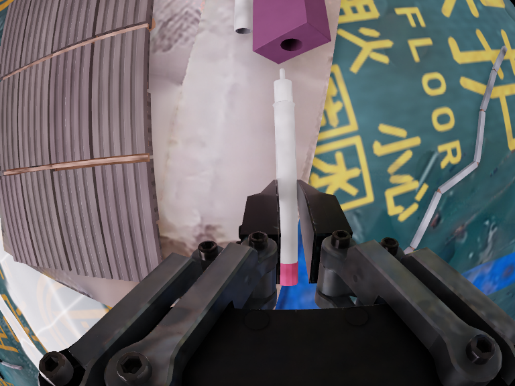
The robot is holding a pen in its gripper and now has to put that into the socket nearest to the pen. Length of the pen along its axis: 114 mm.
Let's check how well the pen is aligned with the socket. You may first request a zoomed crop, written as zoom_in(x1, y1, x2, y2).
zoom_in(220, 0, 360, 140)
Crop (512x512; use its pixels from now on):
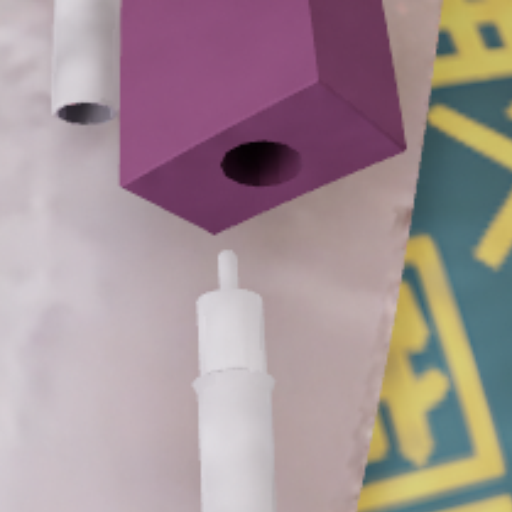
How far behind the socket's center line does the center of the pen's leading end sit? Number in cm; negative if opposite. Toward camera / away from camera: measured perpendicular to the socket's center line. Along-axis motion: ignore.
0.09
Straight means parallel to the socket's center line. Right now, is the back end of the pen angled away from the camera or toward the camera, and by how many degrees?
Away from the camera, 5 degrees
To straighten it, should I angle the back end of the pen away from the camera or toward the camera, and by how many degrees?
Toward the camera, 5 degrees
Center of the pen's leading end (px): [226, 250]
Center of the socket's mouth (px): [262, 164]
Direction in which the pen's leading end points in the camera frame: [-0.03, -1.00, -0.01]
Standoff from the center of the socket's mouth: 1.53 cm
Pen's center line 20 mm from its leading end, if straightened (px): [231, 371]
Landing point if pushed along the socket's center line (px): [223, 168]
